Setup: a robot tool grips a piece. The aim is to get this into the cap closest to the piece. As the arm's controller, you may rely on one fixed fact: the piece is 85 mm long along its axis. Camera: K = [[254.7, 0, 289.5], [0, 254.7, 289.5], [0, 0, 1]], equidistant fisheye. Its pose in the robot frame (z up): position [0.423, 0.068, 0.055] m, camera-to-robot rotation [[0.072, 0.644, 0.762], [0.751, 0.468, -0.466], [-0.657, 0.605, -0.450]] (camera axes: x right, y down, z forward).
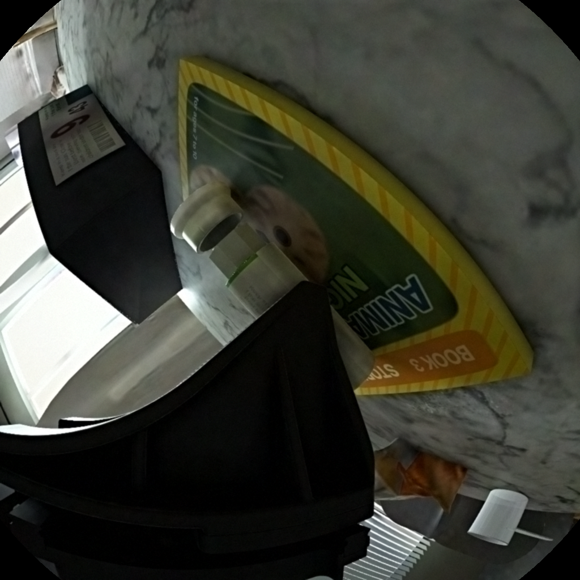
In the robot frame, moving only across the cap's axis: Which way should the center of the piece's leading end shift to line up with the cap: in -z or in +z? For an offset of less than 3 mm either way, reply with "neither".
neither

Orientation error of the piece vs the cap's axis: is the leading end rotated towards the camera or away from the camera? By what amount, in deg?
away, 1°

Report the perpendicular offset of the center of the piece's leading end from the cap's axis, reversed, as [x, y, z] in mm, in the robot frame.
[1.3, -0.9, -0.7]

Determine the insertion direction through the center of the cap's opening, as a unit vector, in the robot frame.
[-0.57, -0.82, 0.03]

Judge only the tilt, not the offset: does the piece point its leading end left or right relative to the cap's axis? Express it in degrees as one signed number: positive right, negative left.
0

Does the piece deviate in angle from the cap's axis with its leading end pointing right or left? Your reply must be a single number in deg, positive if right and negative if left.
0

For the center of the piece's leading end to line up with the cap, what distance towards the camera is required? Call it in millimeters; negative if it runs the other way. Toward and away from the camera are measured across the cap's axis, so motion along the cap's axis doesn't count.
-1.7
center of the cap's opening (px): [221, 232]
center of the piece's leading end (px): [229, 241]
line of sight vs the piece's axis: 76°
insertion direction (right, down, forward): [-0.68, -0.73, -0.06]
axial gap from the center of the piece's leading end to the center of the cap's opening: 6.4 mm
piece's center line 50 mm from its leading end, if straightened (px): [304, 322]
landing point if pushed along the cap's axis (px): [220, 231]
